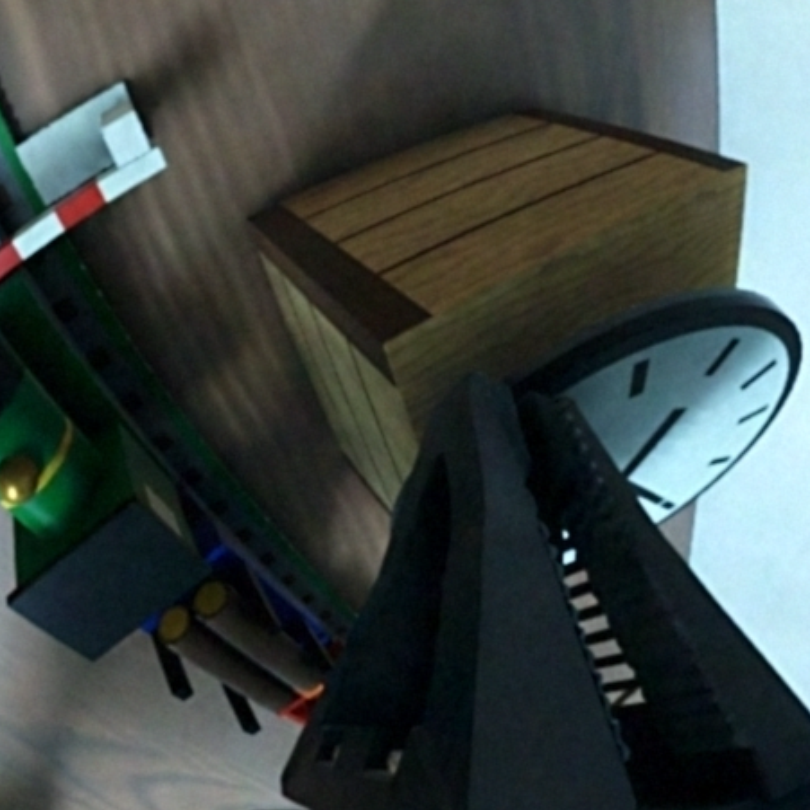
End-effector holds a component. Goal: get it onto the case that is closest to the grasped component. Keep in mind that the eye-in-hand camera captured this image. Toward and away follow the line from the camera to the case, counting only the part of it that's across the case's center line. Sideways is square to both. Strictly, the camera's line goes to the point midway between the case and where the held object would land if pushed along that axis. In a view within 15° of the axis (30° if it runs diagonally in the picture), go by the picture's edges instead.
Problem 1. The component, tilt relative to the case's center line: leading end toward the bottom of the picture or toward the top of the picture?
up
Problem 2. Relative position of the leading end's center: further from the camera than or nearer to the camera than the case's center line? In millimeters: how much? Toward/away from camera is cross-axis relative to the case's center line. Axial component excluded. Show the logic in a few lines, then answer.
Leading end at (608, 462), case at (614, 412)
Gap along the axis ≈ 23.2 mm
Pushed straight on, it lands at (556, 423)
Its miss has a component of 40.3 px nearer to the camera
Scale that way ≈ 1.58 px/mm
Offset = 40.3 / 1.58 = 25.5 mm
=> nearer, 25.5 mm
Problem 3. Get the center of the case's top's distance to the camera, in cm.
21.2 cm
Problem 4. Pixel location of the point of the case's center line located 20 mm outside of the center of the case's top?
(656, 441)
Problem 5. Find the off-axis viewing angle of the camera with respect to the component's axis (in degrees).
68 degrees
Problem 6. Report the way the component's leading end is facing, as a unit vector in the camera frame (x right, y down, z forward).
[-0.44, -0.73, 0.53]
